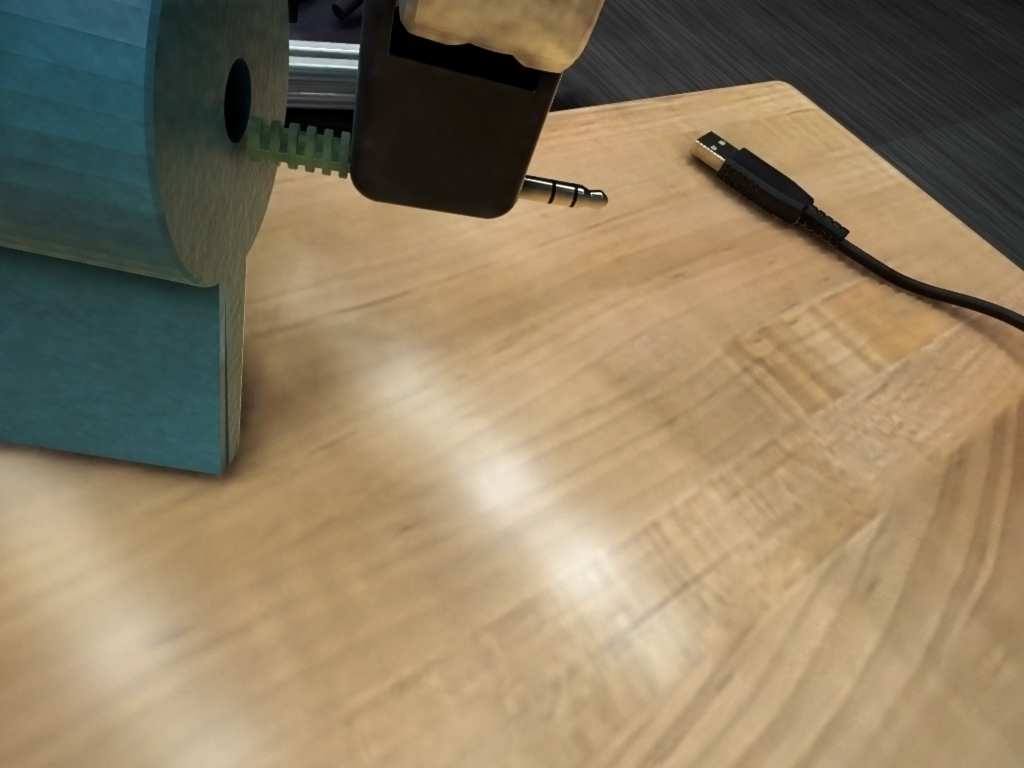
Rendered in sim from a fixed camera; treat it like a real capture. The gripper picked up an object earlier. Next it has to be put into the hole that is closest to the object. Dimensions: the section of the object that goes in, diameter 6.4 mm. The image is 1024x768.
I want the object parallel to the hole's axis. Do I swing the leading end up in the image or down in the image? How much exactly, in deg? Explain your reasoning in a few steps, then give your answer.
Leading end at [250, 138]
50 mm back along its center line: [600, 200]
If it were straight, that would be at [609, 226]
The difference has a component of 23.4 px up in the image
At about 7.02 px/mm, that's 23.4 / 7.02 = 3.3 mm
Its back end leans asin(3.3 / 50) = 4° that way, so its leading end points down in the image
Answer: 4° up
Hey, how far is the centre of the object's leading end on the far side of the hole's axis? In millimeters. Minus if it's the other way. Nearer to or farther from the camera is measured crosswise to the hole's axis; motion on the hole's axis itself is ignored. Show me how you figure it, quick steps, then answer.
Leading end at [250, 138], hole at [238, 101]
Gap along the axis ≈ 1.2 mm
Pushed straight in, it lands at [241, 136]
Its miss has a component of 6.2 px away from the camera
Scale that way ≈ 2.61 px/mm
Offset = 6.2 / 2.61 = 2.4 mm
Answer: +2.4
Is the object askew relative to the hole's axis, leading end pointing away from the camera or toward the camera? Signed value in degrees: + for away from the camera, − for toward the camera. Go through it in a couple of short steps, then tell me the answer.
If it were straight, the object would be seen about 74° from end-on
It's seen about 82° from end-on
Its back end leans 82 - 74 = 8° away from the camera, so its leading end points toward the camera
Answer: -8
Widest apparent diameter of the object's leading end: 46 px
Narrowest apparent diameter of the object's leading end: 7 px
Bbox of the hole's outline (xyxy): [224, 58, 251, 143]
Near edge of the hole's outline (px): [224, 97]
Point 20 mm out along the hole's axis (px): [398, 142]
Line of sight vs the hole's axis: 73°
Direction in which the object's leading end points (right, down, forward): [-0.96, -0.08, -0.28]
